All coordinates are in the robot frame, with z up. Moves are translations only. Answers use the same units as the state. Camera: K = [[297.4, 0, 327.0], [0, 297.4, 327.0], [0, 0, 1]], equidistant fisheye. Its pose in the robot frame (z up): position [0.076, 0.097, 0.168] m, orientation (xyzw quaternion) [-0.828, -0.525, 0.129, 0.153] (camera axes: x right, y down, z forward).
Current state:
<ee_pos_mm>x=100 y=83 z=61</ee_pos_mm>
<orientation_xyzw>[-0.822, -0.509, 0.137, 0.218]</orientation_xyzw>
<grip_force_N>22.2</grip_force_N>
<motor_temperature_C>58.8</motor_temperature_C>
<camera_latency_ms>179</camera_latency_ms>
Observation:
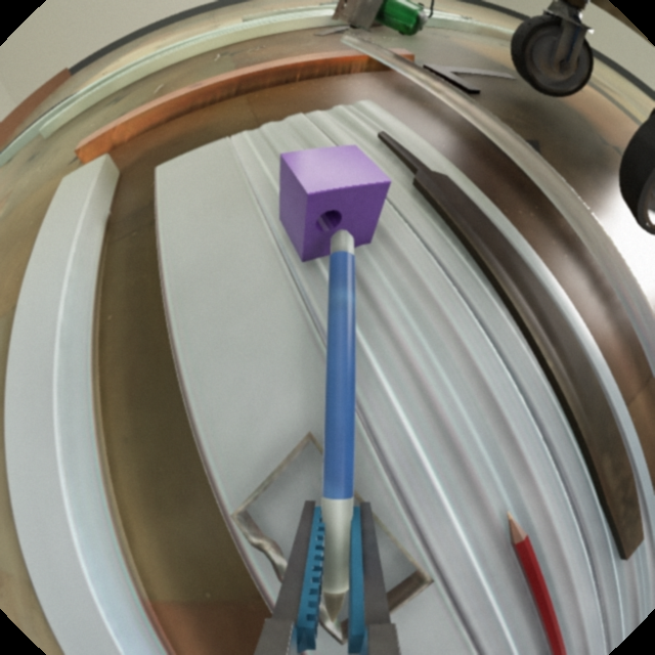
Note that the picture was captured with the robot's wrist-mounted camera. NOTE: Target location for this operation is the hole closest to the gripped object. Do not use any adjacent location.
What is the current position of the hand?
x=100 y=83 z=61
